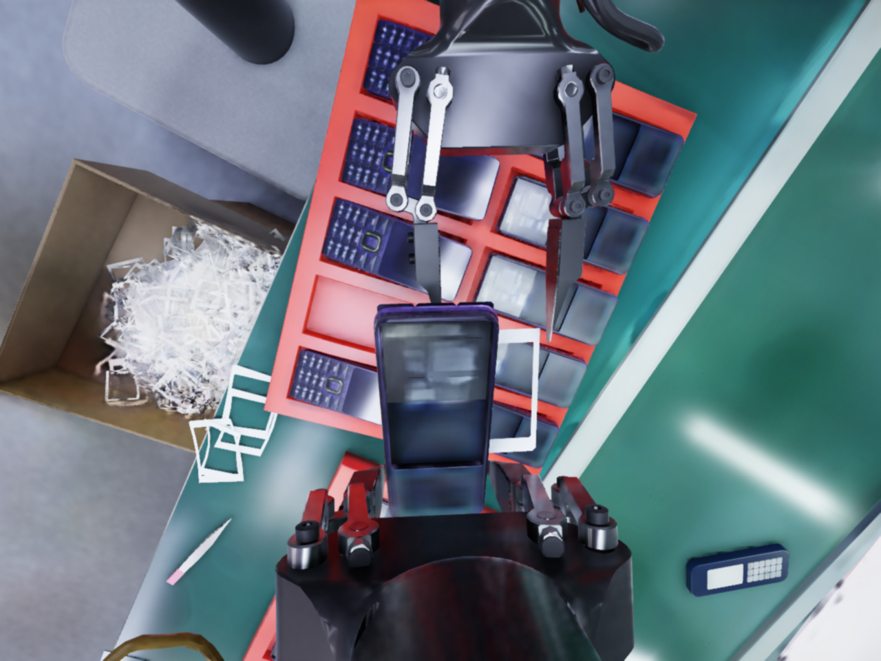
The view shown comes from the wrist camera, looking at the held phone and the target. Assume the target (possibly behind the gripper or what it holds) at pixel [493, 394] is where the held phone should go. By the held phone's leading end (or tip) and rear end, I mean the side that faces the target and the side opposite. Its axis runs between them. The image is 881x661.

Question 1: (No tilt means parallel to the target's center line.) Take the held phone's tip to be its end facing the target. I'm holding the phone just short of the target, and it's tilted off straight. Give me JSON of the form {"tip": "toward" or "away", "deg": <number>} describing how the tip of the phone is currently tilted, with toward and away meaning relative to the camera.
{"tip": "toward", "deg": 13}

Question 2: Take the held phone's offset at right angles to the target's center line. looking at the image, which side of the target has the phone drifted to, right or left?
left
